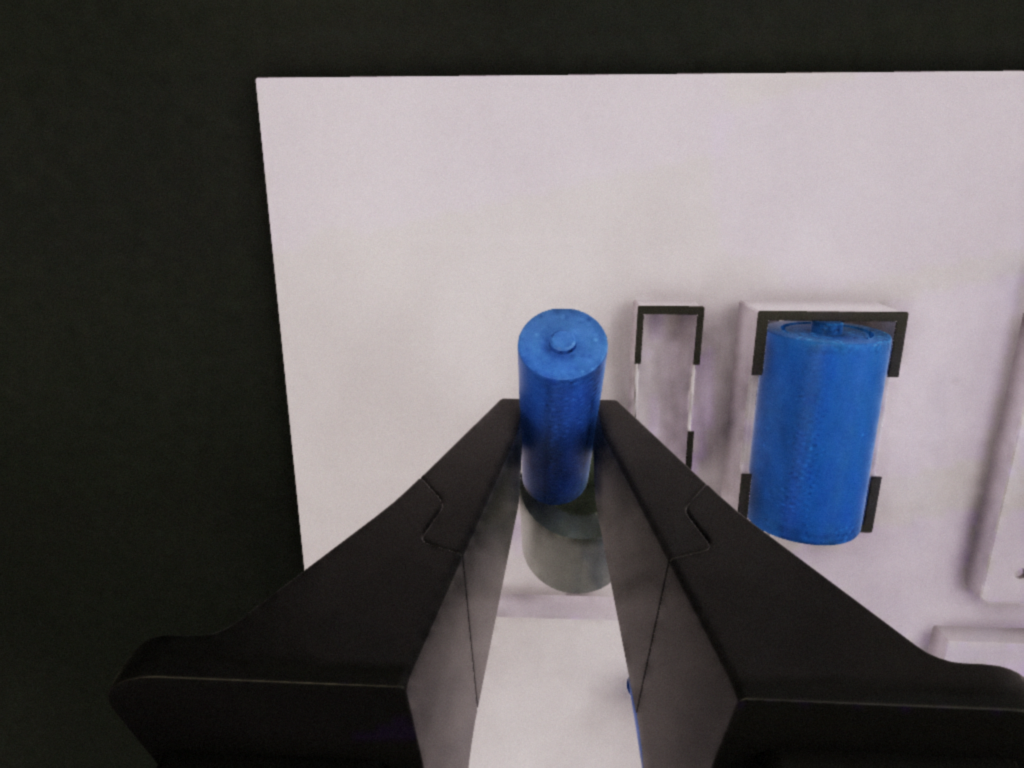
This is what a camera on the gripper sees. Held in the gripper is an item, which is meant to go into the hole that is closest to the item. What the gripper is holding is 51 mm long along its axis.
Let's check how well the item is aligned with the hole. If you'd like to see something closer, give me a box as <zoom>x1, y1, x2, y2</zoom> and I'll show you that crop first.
<zoom>400, 330, 680, 610</zoom>
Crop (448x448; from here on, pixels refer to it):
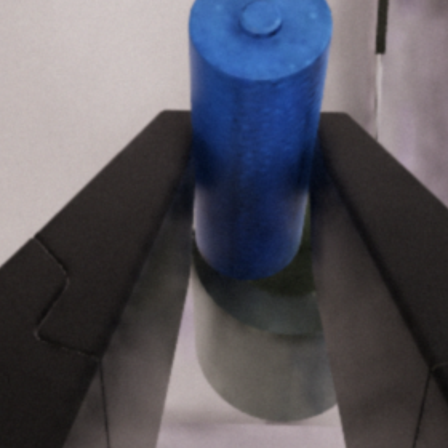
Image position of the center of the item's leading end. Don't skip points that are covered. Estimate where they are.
[247, 233]
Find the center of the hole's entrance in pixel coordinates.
[287, 246]
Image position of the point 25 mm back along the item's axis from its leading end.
[251, 143]
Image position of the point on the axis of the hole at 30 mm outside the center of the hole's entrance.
[298, 117]
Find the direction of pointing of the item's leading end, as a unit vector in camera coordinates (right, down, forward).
[0.03, 0.55, 0.84]
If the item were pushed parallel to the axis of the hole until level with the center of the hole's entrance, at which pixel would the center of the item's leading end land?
[247, 249]
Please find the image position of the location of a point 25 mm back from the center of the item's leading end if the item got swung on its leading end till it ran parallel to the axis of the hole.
[250, 124]
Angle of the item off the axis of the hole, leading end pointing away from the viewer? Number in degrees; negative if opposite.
6.4
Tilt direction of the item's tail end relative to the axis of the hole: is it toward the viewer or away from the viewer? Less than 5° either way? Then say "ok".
Toward
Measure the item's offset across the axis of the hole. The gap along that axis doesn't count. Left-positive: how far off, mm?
5.7 mm
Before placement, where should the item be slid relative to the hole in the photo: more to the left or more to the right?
It should be slid more to the right.
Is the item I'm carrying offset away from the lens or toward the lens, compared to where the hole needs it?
It's offset toward the lens.
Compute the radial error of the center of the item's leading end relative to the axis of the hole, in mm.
5.7 mm
